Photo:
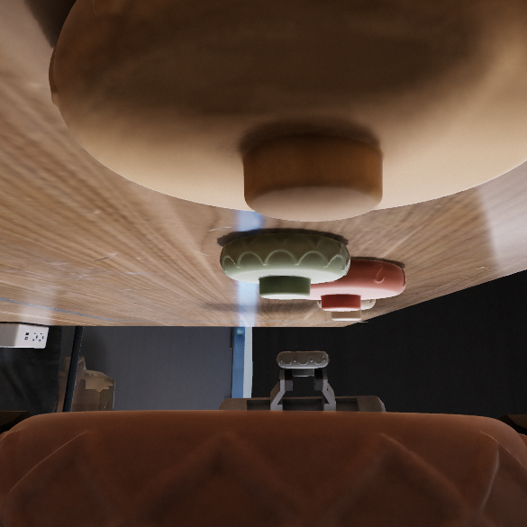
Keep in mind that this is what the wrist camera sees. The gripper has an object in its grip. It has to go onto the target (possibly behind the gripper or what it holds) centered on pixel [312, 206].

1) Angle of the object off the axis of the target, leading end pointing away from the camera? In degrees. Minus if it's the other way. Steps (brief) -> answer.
Leading end at [267, 417]
10 mm back along its center line: [266, 493]
If it were straight, that would be at [266, 491]
The difference has a component of 2.6 px closer to the camera
At about 1.87 px/mm, that's 2.6 / 1.87 = 1.4 mm
Its rear end leans asin(1.4 / 10) = 8° that way, so its leading end points farther from the camera
Answer: 8

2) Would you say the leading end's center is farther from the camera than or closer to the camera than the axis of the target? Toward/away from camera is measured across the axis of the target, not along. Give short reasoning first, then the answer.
Leading end at [267, 417], target at [312, 206]
Gap along the axis ≈ 35.4 mm
Pushed straight on, it lands at [270, 199]
Its miss has a component of 6.6 px closer to the camera
Scale that way ≈ 1.55 px/mm
Offset = 6.6 / 1.55 = 4.3 mm
Answer: Closer

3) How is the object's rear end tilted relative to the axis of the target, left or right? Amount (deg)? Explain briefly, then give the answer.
Leading end at [267, 417]
10 mm back along its center line: [266, 493]
If it were straight, that would be at [266, 491]
The difference has a component of 0.0 px left
At about 6.77 px/mm, that's 0.0 / 6.77 = 0.0 mm
Its rear end leans asin(0.0 / 10) = 0° that way
Answer: 0°
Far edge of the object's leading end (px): [274, 421]
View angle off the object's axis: 89°
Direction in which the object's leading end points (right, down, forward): [0.01, -0.89, 0.45]
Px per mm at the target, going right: 5.3
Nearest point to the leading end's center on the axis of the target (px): [316, 414]
